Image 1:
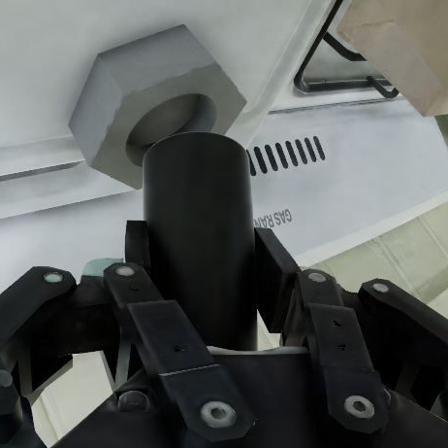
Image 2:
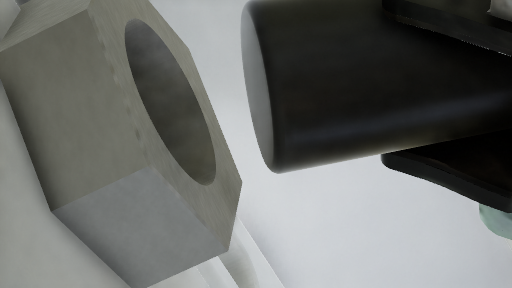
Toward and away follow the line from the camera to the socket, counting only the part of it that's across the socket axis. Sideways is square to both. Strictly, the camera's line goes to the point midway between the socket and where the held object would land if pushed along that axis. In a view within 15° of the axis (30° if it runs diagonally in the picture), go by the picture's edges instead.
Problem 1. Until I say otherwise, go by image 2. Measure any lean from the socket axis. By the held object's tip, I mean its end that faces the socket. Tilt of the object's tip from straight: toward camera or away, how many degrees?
Toward, 21.5°
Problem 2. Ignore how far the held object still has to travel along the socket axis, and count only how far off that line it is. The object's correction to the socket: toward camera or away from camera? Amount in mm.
Away from camera, 4.3 mm.
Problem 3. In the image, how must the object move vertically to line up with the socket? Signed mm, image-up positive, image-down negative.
+5.7 mm
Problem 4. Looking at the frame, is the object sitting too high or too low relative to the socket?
Too low
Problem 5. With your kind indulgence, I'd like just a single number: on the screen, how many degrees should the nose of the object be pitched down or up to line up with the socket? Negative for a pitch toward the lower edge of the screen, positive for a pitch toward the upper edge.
-16.3°
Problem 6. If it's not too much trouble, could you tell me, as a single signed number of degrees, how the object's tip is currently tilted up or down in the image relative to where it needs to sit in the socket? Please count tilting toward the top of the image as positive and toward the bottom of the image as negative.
+16.3°
